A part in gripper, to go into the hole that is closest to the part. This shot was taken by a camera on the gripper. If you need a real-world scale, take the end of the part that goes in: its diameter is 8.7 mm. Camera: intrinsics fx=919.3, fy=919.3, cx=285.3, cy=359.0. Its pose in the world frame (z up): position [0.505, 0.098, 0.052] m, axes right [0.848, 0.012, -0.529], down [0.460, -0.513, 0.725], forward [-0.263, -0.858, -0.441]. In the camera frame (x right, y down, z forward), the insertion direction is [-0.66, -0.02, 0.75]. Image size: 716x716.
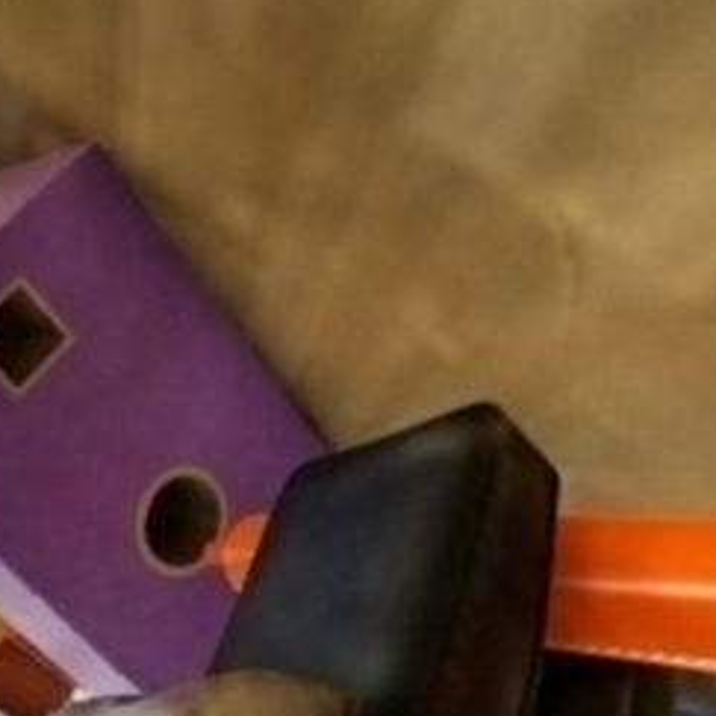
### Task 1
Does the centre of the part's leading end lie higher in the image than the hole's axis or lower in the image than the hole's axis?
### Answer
Lower
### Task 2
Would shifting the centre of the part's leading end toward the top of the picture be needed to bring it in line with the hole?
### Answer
Yes
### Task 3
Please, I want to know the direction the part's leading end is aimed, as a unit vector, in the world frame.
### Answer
[-0.65, -0.75, 0.06]
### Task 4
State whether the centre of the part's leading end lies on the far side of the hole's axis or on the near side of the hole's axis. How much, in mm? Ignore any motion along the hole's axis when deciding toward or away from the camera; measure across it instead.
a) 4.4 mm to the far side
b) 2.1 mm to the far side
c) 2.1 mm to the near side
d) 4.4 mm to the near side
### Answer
c
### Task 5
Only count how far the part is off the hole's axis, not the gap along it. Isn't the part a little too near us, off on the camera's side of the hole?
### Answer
Yes
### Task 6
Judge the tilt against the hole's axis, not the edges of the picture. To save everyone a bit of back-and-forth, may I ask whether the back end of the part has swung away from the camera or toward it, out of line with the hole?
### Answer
Toward
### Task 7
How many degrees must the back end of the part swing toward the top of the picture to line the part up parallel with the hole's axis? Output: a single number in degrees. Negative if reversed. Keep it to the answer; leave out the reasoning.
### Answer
-7
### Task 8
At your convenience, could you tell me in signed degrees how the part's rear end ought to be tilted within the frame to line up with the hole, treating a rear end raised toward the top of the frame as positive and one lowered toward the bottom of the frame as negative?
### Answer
-7°
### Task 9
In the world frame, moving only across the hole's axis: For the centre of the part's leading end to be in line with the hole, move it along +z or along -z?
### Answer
-z
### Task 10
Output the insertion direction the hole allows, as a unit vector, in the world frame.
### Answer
[-0.76, -0.65, 0.00]
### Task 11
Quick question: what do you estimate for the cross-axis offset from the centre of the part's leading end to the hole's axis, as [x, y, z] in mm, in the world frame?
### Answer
[0.6, -0.7, -3.1]
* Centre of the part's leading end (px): (209,551)
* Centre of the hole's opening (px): (183,521)
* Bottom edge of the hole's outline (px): (170,567)
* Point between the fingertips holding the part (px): (479,540)
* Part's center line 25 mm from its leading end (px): (355,561)
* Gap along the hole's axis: 9.1 mm
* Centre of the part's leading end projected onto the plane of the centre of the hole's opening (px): (164,537)
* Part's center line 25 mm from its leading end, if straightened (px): (370,599)
